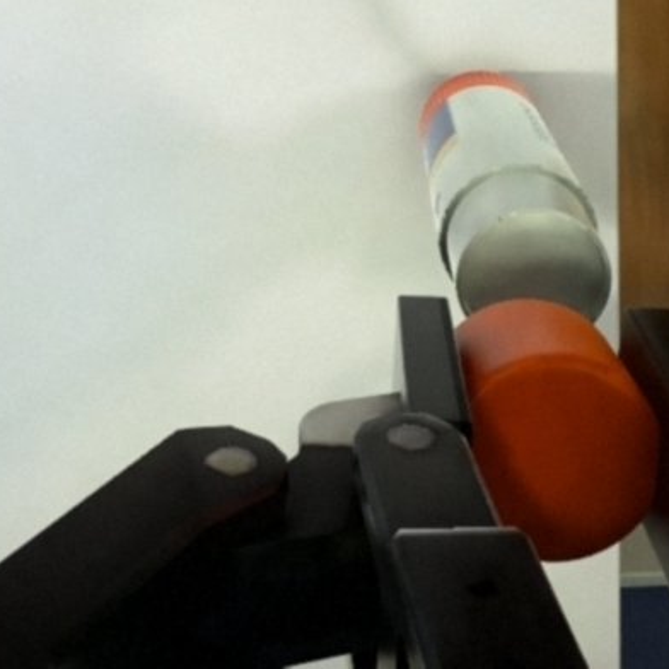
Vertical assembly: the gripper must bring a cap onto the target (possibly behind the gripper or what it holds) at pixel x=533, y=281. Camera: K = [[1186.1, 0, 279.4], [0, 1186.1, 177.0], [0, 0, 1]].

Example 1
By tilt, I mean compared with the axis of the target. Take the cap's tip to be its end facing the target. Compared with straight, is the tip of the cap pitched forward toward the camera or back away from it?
The tip is pitched back away from the camera.
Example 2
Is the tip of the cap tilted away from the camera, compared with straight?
Yes
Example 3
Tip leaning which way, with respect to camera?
Away from the camera.
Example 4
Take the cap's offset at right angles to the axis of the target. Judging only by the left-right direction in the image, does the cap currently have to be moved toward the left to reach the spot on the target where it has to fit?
No
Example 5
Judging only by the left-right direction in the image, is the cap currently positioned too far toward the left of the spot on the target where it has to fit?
Yes
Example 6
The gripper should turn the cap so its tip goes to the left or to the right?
So the tip goes to the right.
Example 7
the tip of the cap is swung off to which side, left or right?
left
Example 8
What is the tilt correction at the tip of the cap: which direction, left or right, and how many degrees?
Right, 3°
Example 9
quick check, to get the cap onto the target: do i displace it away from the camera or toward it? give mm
toward the camera, 8 mm
